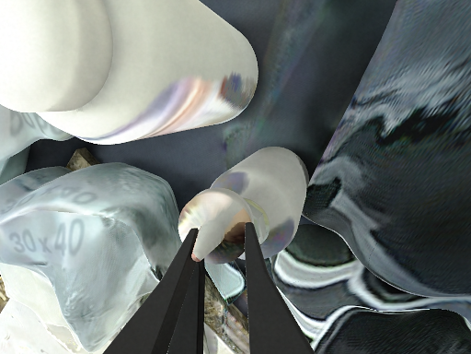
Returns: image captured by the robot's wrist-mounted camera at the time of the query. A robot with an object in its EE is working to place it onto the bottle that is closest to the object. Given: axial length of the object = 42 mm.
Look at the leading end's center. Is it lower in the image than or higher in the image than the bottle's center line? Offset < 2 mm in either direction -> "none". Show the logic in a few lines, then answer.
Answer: Leading end at (219, 220), bottle at (237, 231)
Gap along the axis ≈ 15.1 mm
Pushed straight on, it lands at (228, 211)
Its miss has a component of 19.6 px up in the image
Scale that way ≈ 1.59 px/mm
Offset = 19.6 / 1.59 = 12.3 mm
Answer: Higher

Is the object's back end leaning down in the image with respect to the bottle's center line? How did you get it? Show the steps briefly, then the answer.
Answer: Leading end at (219, 220)
30 mm back along its center line: (204, 244)
If it were straight, that would be at (196, 246)
The difference has a component of 2.2 px up in the image
At about 2.07 px/mm, that's 2.2 / 2.07 = 1.1 mm
Its back end leans asin(1.1 / 30) = 2° that way, so its leading end points down in the image
Answer: No

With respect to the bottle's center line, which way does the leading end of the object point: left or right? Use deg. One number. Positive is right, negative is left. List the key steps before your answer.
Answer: Leading end at (219, 220)
30 mm back along its center line: (204, 244)
If it were straight, that would be at (196, 246)
The difference has a component of 7.9 px right
At about 2.11 px/mm, that's 7.9 / 2.11 = 3.7 mm
Its back end leans asin(3.7 / 30) = 7° that way, so its leading end points left
Answer: -7

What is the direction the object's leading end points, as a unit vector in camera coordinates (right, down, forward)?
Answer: [0.17, -0.21, 0.96]

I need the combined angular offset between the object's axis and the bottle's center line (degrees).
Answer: 7
